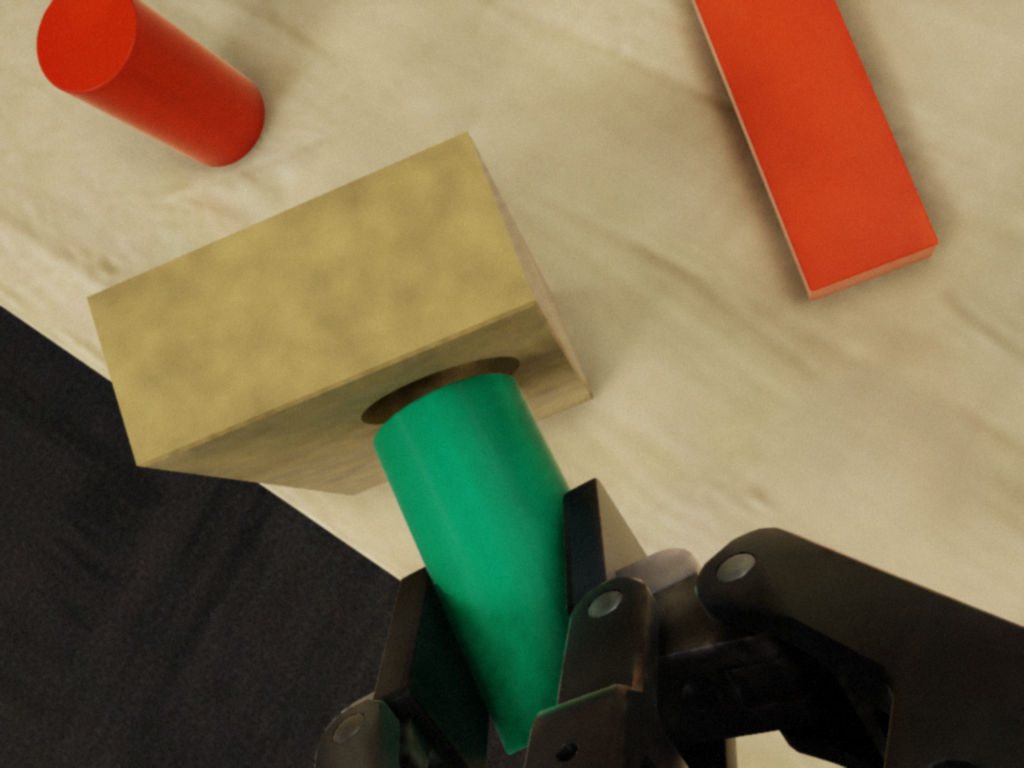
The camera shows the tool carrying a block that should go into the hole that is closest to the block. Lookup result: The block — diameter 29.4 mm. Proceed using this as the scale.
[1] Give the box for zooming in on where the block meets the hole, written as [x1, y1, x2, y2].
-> [200, 318, 650, 768]
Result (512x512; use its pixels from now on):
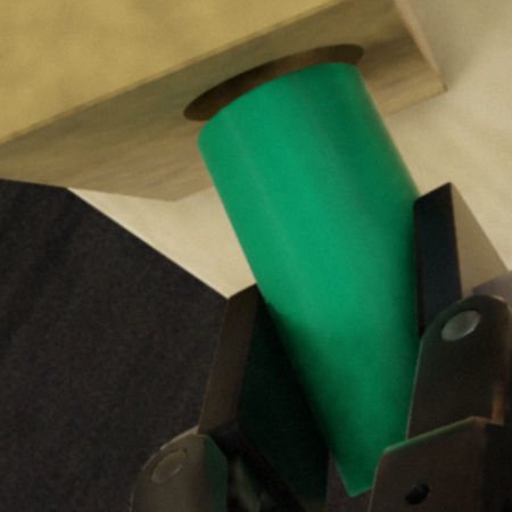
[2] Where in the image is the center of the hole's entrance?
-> [274, 84]
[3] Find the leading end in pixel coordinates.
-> [279, 108]
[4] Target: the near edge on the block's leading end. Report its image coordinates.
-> [267, 80]
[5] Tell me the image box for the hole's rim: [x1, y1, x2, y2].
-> [183, 44, 363, 121]
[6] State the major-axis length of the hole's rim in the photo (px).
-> 192 px
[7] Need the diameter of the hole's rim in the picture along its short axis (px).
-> 42 px
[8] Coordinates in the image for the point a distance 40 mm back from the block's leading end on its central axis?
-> [383, 332]
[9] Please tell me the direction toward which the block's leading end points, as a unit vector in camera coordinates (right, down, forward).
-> [-0.42, -0.85, 0.32]
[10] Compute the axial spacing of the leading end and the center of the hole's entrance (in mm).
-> 4.1 mm
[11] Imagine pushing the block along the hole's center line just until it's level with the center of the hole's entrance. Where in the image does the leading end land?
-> [270, 85]
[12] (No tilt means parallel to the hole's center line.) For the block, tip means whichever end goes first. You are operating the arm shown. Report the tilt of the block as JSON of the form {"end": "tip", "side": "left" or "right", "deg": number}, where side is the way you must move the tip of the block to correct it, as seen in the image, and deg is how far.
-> {"end": "tip", "side": "right", "deg": 4.5}
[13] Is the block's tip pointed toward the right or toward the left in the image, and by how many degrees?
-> Toward the left, 4.5°
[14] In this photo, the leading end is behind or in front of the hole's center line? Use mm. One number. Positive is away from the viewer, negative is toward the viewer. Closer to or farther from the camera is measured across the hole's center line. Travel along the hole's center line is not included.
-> 0.2
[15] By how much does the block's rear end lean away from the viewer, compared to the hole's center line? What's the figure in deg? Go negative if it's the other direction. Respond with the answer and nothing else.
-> -7.2
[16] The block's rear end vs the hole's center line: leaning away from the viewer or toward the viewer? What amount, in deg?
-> Toward, 7.2°
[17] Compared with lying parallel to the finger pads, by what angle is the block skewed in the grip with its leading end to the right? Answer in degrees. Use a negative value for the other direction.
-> -1.3
